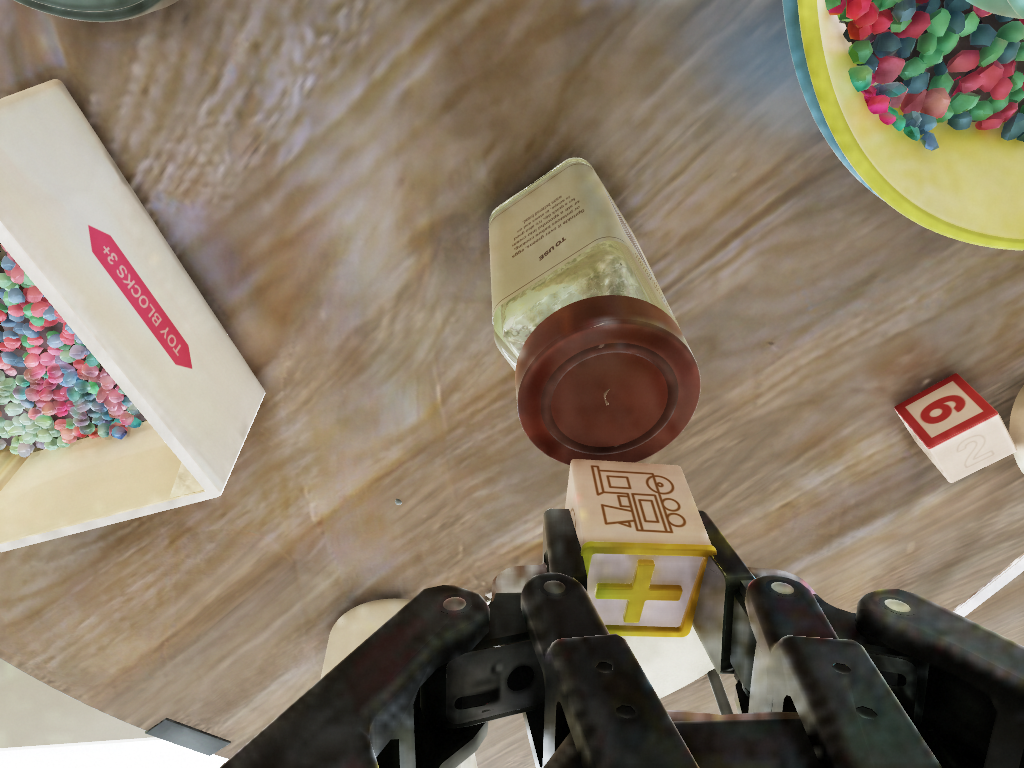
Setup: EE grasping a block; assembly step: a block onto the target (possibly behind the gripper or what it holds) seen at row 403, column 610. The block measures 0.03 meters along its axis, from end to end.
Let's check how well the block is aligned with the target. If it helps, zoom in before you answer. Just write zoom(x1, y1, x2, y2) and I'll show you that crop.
zoom(410, 250, 870, 710)
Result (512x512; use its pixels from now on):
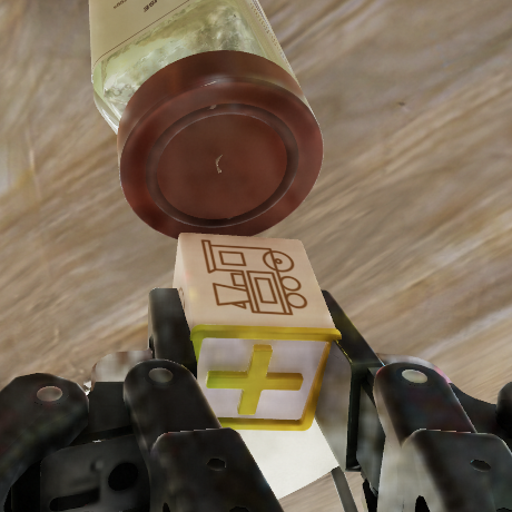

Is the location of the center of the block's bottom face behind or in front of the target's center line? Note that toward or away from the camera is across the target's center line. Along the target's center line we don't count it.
Behind
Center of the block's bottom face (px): (231, 283)

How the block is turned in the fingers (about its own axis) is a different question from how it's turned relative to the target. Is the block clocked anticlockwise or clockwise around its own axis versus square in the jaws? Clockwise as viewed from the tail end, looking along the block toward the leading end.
Clockwise
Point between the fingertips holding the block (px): (234, 331)
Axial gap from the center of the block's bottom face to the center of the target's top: 4.7 mm
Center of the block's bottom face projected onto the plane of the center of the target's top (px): (228, 268)
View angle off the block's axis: 42°
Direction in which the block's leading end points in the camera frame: [-0.01, -0.52, 0.86]
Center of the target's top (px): (223, 171)

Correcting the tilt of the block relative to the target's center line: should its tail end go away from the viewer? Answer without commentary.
Yes

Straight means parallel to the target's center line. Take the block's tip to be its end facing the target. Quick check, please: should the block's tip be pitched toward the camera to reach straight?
Yes

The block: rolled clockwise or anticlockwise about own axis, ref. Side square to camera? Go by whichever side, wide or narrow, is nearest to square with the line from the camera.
Clockwise
